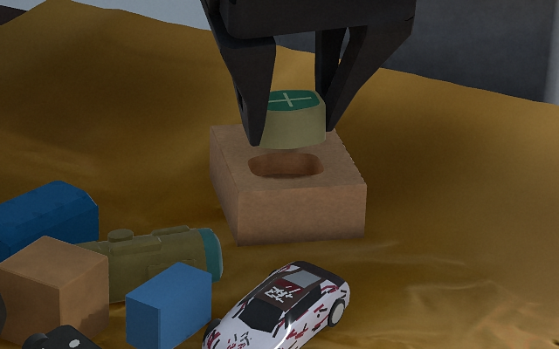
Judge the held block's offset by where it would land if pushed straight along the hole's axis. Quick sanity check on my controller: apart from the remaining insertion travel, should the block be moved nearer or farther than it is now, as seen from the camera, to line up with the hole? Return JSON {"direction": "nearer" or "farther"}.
{"direction": "farther"}
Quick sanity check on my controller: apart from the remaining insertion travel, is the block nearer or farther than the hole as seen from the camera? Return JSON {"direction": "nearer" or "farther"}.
{"direction": "nearer"}
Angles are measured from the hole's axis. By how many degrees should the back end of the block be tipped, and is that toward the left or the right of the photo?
2°, toward the right.
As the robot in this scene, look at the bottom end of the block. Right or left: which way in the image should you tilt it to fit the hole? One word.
left
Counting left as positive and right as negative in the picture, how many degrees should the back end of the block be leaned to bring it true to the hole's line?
-2°
